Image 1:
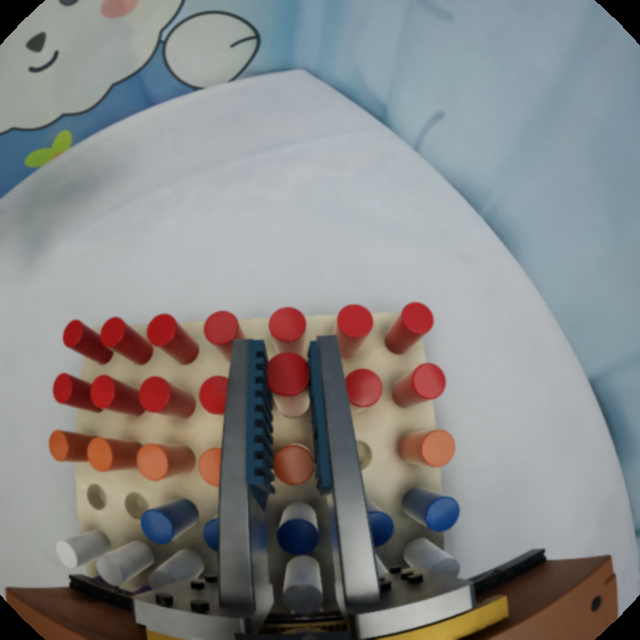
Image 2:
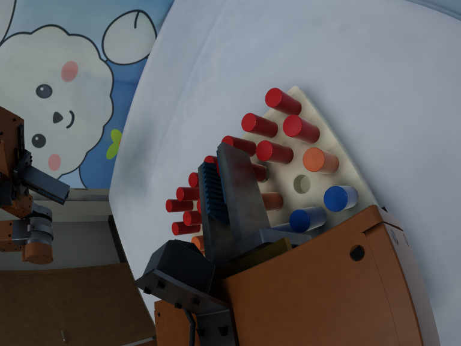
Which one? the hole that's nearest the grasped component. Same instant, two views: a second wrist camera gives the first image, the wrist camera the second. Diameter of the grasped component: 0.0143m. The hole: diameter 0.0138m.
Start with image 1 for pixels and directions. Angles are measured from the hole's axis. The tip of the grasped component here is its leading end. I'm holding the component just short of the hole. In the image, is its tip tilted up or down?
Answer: Down

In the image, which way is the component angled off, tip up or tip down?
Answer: Tip down

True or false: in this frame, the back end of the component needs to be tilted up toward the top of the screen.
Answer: False
